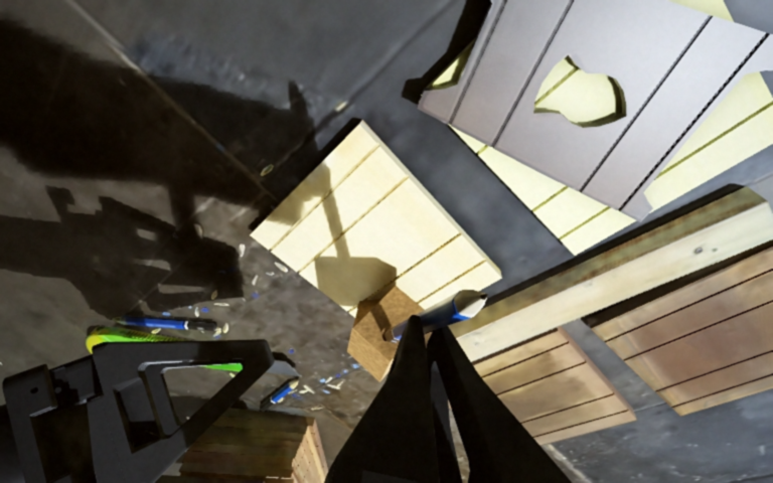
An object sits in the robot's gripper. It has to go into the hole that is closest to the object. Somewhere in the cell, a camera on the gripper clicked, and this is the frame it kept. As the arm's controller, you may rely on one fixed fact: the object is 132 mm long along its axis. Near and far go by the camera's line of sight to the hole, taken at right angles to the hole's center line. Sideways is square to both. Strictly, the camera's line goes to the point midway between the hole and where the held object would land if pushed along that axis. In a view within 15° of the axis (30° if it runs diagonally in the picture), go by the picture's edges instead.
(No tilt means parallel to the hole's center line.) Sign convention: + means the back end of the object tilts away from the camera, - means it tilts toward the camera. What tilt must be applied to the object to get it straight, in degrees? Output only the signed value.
+16
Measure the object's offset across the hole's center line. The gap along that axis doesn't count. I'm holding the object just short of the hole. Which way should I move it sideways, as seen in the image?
Left.
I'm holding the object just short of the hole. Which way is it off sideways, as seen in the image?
Right.
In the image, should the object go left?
Yes
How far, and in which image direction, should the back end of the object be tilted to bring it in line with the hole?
7° to the left
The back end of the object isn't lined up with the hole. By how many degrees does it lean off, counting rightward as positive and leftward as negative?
+7°
